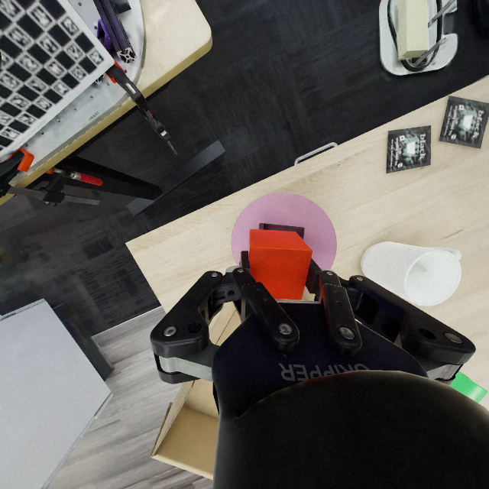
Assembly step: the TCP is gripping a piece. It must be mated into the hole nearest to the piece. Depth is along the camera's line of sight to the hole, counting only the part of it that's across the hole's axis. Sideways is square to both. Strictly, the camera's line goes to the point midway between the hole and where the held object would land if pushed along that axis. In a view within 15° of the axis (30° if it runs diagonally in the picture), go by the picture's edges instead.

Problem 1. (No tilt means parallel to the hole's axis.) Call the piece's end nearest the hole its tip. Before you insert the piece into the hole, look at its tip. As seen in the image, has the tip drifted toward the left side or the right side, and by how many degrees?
The left side, 19 degrees
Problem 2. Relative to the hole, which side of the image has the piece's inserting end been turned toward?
Left
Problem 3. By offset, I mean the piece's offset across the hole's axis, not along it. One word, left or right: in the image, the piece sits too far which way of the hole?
left
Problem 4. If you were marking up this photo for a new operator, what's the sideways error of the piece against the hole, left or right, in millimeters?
Left, 5.6 mm
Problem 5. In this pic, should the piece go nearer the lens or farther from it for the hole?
Nearer
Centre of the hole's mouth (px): (278, 246)
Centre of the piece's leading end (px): (270, 251)
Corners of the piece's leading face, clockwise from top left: (249, 228), (296, 231), (289, 271), (246, 269)
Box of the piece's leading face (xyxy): [246, 228, 296, 271]
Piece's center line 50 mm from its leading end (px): (276, 274)
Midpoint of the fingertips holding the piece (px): (272, 259)
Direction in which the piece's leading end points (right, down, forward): [0.03, -0.37, 0.93]
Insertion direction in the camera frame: [0.32, -0.23, 0.92]
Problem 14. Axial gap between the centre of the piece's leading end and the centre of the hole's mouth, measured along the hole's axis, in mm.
Can't tell exactly at this size: probably 0 to 20 mm. A closer look would settle it.
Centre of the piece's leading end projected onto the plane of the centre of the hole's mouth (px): (272, 247)
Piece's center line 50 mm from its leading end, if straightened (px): (260, 266)
